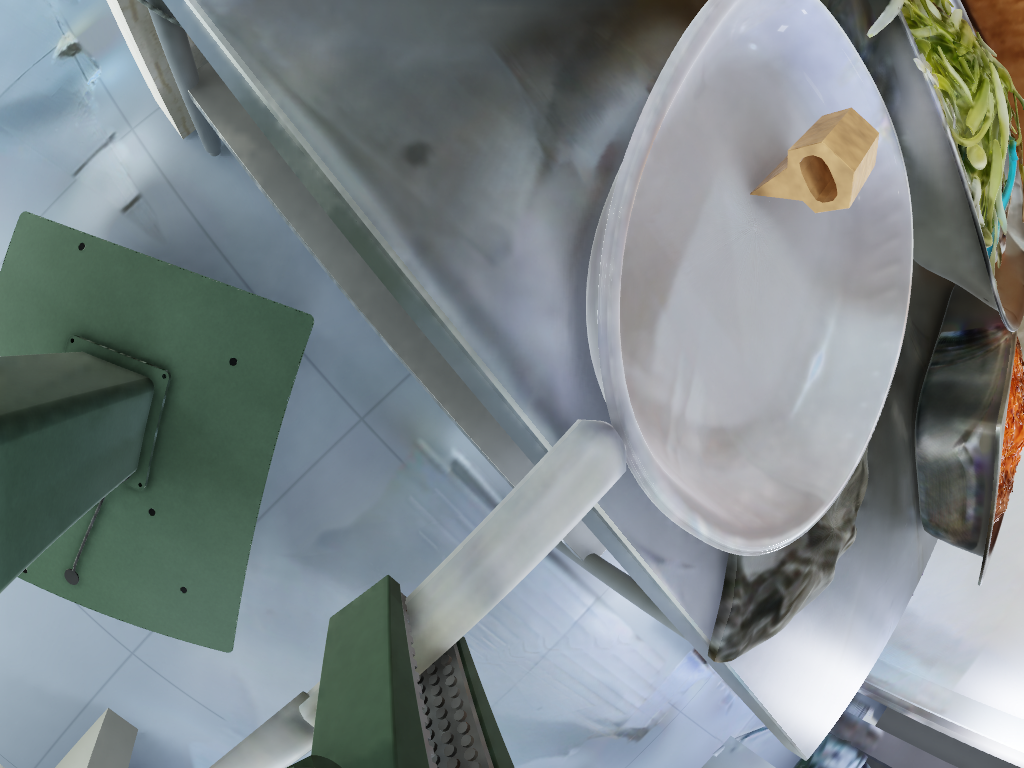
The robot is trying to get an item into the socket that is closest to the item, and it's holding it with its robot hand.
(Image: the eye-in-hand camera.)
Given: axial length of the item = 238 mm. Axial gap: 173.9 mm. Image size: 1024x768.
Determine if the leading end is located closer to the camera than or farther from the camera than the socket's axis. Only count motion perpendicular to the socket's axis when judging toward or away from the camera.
closer

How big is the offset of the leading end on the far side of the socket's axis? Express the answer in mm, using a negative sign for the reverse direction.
-2.3

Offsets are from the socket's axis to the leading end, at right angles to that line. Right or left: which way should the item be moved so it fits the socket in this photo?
left

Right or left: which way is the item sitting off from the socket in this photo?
right

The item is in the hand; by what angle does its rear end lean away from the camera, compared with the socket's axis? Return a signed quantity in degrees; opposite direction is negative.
-1

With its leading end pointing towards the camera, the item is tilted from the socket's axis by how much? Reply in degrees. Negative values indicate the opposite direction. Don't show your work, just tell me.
-1
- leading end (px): (612, 434)
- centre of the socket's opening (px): (818, 179)
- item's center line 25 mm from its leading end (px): (555, 495)
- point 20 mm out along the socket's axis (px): (805, 195)
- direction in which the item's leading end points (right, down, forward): [0.70, -0.66, 0.28]
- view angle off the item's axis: 70°
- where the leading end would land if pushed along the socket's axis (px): (826, 180)
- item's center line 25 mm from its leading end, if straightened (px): (554, 494)
